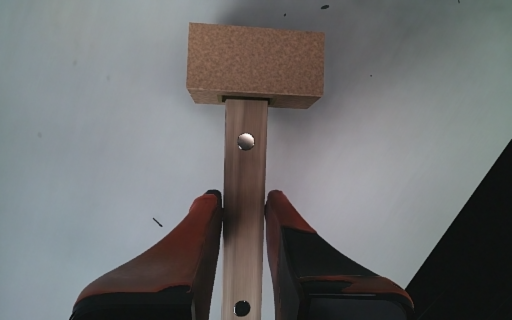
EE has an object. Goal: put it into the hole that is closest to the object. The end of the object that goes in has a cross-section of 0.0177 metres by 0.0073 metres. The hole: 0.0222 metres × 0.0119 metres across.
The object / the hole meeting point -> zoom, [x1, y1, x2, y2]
[150, 50, 330, 230]
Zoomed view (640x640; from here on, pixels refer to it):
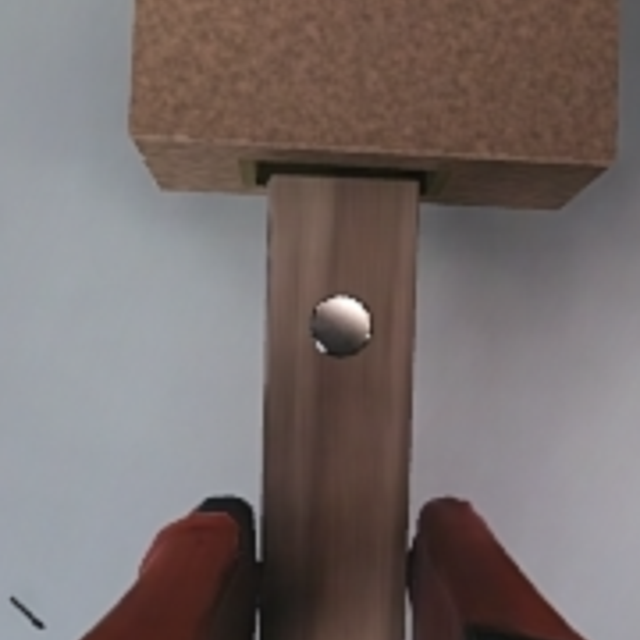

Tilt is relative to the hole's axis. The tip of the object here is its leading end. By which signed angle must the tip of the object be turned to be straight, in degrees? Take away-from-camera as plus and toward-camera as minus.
+7°

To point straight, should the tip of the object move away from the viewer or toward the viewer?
away

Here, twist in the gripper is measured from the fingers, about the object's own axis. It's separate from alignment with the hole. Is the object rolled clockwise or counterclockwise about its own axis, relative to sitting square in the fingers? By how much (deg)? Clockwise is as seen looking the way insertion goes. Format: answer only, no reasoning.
7° clockwise

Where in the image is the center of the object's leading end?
(342, 179)

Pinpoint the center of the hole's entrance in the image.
(343, 178)

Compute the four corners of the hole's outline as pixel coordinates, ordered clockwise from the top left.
(252, 161), (439, 171), (426, 194), (256, 186)

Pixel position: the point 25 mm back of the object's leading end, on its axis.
(337, 384)

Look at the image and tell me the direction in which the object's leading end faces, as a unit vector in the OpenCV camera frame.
[0.03, -1.00, -0.08]

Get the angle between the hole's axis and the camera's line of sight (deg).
75

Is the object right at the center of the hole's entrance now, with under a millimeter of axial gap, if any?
Yes

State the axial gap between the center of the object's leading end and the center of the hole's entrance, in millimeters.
0.9

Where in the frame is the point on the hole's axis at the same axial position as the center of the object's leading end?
(343, 186)

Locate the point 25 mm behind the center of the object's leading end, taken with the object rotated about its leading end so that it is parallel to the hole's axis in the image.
(335, 384)

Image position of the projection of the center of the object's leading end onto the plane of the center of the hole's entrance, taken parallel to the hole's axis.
(342, 171)
